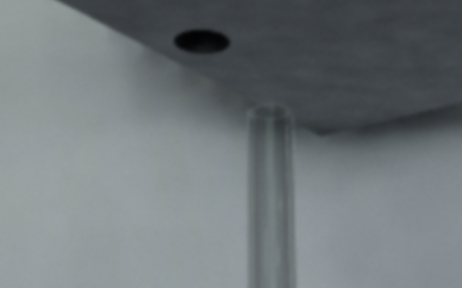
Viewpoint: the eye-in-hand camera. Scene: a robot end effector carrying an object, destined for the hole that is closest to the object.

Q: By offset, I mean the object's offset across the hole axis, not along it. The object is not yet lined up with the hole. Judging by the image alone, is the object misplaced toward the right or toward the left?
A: Toward the right
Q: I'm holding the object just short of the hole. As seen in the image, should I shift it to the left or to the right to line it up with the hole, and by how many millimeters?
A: To the left, 10.0 mm
